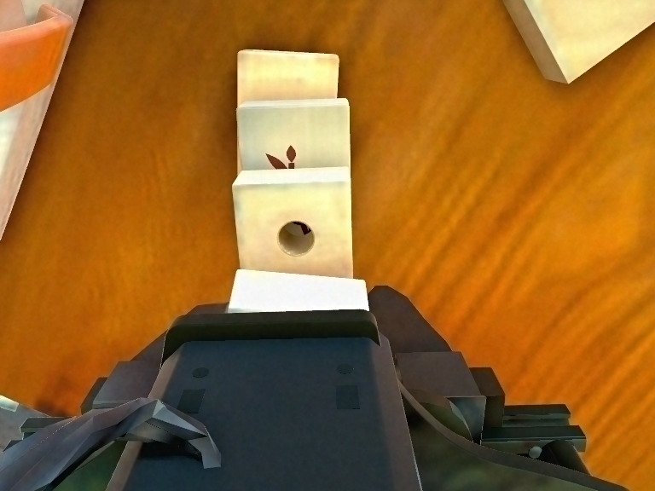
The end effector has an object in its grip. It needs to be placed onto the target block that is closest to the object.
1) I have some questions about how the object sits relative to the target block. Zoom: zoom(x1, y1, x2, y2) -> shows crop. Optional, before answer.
zoom(140, 91, 540, 491)
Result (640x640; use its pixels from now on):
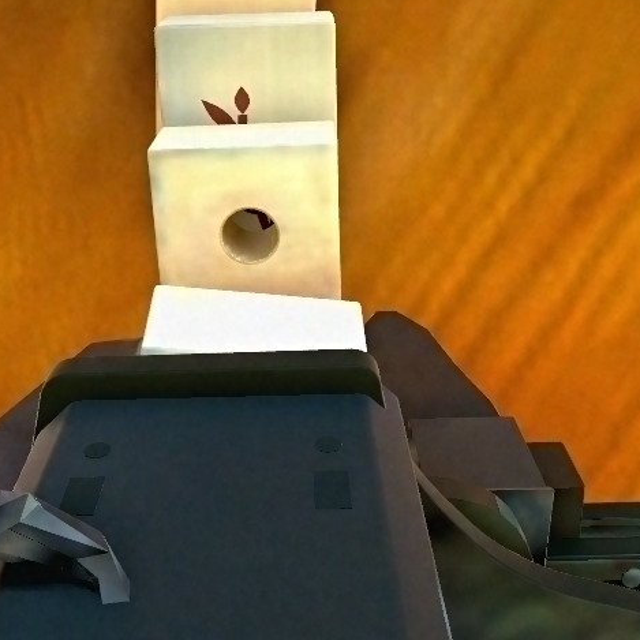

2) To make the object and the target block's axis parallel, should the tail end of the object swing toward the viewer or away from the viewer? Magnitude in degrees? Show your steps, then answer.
Leading end at (250, 371)
10 mm back along its center line: (248, 413)
If it were straight, that would be at (246, 403)
The difference has a component of 10.2 px away from the viewer
At about 6.03 px/mm, that's 10.2 / 6.03 = 1.7 mm
Its tail end leans asin(1.7 / 10) = 10° that way, so its leading end points toward the viewer
Answer: toward, 10°

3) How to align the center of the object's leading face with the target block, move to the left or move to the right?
left

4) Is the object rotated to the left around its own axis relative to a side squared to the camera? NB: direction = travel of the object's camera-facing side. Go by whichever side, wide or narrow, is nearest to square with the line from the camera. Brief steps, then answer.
Across its leading end, its midline runs from (151, 363) to (347, 378)
Square to the camera, that would run from (151, 367) to (348, 375)
So it's rolled about 3° to the right
Answer: no

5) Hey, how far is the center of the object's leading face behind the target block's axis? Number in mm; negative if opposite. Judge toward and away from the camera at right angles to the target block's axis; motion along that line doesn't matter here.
17.6

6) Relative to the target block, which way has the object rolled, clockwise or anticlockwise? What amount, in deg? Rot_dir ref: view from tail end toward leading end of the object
clockwise, 9°

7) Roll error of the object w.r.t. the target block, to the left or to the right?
right
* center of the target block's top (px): (246, 231)
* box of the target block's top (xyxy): [145, 140, 342, 315]
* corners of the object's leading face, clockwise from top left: (154, 283), (361, 301), (335, 449), (148, 435)
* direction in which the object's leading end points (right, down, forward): [-0.02, -0.50, 0.86]
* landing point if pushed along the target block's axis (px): (255, 330)
